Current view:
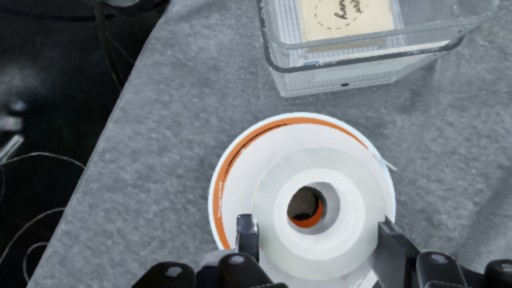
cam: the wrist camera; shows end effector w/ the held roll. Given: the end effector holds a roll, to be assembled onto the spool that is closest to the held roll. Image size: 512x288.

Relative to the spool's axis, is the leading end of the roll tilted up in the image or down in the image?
up
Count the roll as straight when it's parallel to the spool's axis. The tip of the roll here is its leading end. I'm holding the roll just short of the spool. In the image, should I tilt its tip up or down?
Down
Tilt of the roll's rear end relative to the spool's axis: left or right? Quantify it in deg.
4° right
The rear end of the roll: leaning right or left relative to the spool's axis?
right
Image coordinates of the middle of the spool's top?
[306, 206]
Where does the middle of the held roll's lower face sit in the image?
[310, 206]
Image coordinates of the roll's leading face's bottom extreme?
[310, 266]
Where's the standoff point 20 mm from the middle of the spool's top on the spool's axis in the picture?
[311, 205]
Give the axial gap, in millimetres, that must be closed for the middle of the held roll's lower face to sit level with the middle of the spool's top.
Can't tell exactly when looking along the axis: probably 0 to 19 mm. A side view would help.
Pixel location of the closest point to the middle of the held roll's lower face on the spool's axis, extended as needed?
[309, 205]
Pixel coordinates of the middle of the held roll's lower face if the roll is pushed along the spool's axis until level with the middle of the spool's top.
[307, 207]
